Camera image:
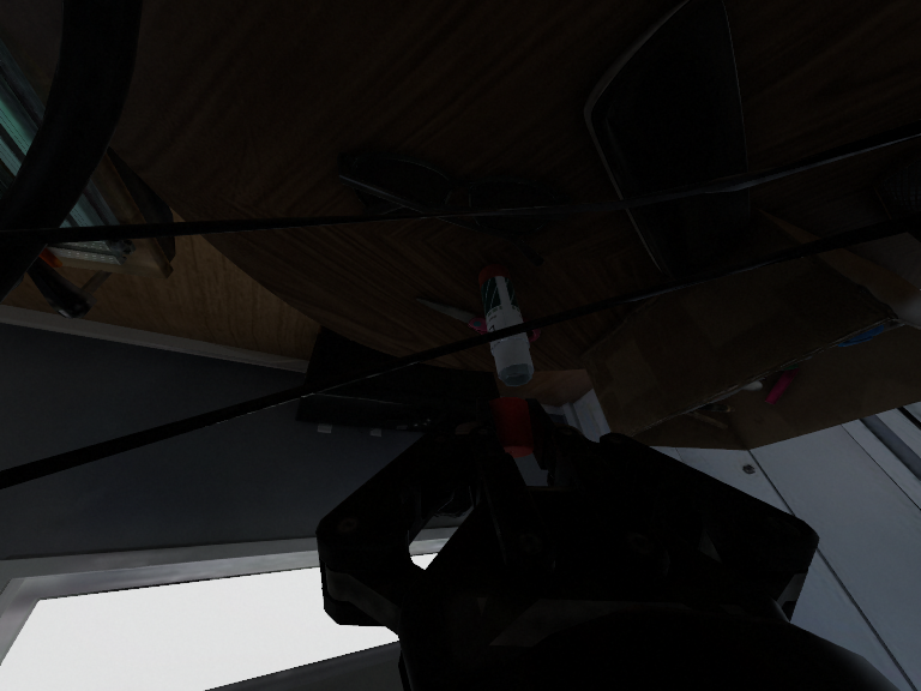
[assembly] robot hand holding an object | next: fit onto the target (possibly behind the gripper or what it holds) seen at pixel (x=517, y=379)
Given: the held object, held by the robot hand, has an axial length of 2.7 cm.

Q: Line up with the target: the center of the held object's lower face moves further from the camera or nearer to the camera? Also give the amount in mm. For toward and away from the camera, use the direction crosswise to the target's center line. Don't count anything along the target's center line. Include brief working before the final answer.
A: Leading end at (506, 406), target at (517, 379)
Gap along the axis ≈ 18.2 mm
Pushed straight on, it lands at (501, 379)
Its miss has a component of 2.6 px nearer to the camera
Scale that way ≈ 0.76 px/mm
Offset = 2.6 / 0.76 = 3.4 mm
Answer: 3.4 mm further

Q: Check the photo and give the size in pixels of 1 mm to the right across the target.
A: 1.6

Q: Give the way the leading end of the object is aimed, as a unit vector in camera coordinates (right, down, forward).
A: [0.00, -0.81, 0.59]

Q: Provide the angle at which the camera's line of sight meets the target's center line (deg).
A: 62

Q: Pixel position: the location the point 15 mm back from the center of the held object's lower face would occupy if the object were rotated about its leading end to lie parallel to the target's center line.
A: (510, 431)

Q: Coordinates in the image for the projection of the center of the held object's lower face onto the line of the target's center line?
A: (523, 405)
